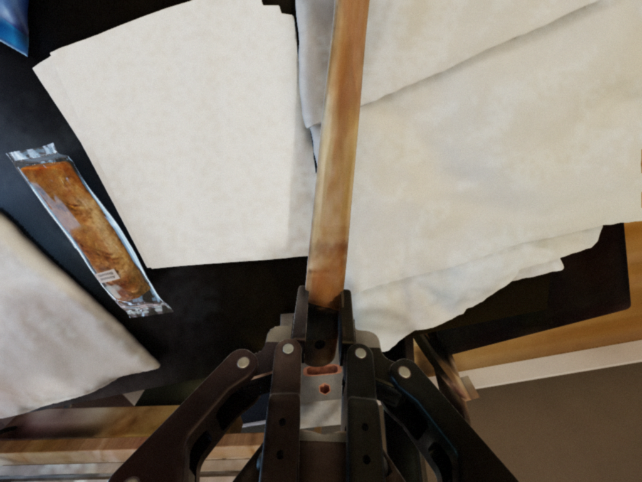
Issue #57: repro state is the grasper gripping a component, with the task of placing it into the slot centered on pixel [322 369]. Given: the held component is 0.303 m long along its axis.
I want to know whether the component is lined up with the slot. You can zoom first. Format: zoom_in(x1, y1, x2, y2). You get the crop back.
zoom_in(200, 260, 410, 470)
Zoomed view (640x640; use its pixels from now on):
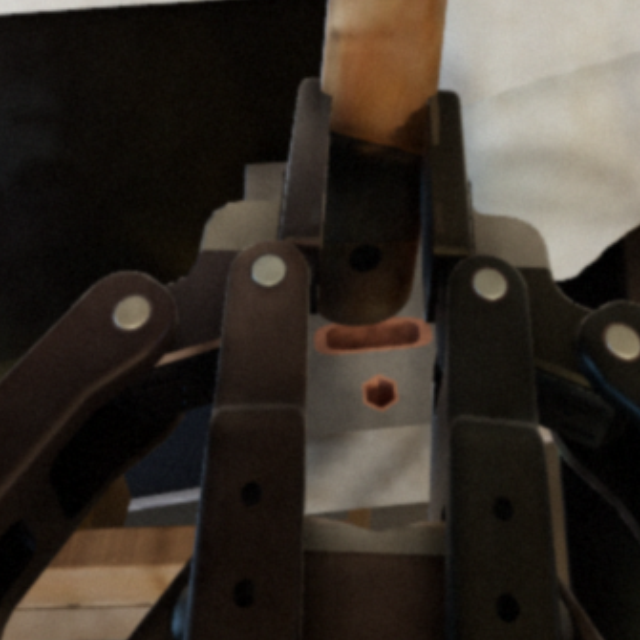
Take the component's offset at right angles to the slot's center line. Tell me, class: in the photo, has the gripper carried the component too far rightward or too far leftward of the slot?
It has carried it too far leftward.
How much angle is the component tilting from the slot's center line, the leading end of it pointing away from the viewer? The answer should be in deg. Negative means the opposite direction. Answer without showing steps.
-2
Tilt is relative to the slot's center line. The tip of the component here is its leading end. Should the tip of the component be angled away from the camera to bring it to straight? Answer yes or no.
yes
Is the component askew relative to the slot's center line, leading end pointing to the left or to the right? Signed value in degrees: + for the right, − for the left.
-3
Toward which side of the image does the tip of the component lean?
Left
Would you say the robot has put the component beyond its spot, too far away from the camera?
No
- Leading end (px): (358, 313)
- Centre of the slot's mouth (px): (373, 334)
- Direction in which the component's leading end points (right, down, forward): [-0.07, 0.91, 0.41]
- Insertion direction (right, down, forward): [-0.01, 0.89, 0.45]
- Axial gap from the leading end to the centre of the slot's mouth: 2.4 cm
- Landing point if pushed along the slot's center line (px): (357, 382)
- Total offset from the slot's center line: 1.4 cm
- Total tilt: 4°
